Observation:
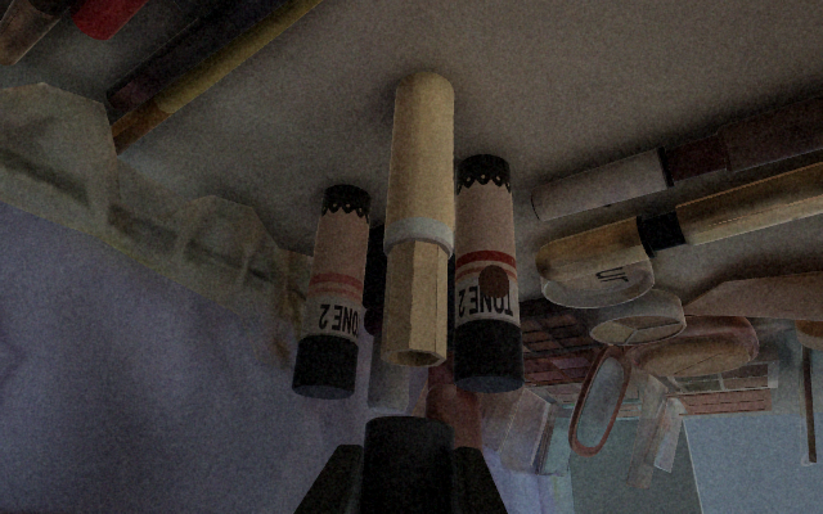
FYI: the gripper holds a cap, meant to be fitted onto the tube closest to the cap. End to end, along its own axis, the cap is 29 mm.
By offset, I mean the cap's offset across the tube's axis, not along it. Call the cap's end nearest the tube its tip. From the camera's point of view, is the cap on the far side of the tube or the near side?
The far side
